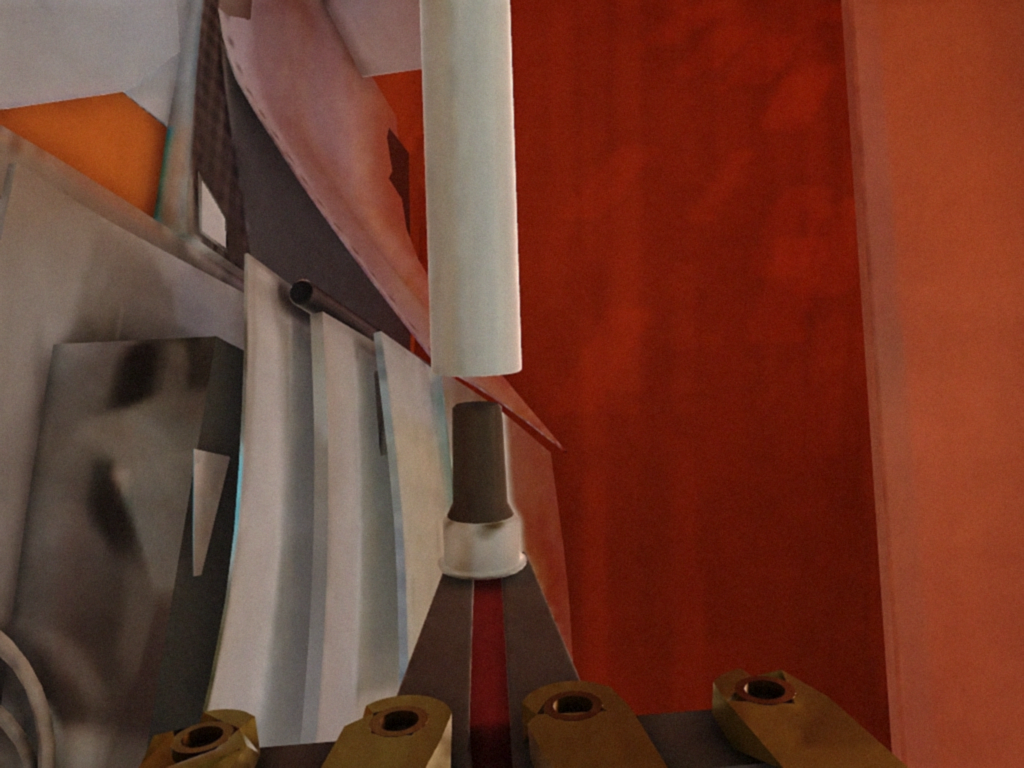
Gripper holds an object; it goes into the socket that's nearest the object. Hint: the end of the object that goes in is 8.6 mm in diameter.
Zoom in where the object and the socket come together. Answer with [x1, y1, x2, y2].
[320, 280, 610, 570]
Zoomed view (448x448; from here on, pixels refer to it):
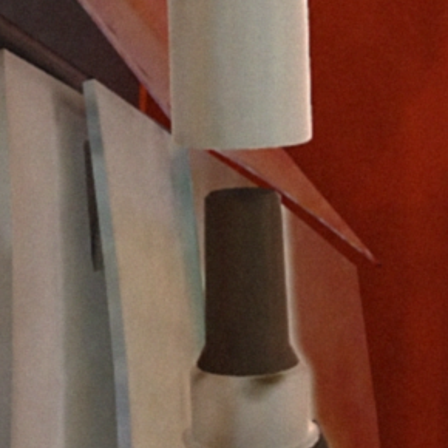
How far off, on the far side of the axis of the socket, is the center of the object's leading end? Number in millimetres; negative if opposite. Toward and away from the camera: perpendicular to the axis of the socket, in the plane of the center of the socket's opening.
-2
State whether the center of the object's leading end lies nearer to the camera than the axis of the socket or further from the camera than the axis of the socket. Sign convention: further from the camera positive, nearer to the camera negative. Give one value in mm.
-2
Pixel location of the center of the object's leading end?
(242,191)
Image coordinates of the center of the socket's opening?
(242,140)
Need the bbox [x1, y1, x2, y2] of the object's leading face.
[203, 186, 281, 197]
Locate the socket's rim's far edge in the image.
(241,134)
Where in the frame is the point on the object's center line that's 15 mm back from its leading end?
(246,328)
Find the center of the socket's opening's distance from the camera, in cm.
14.1 cm
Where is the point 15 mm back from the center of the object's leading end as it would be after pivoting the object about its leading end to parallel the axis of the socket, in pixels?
(247,328)
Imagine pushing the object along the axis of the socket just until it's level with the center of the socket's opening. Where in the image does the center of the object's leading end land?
(240,142)
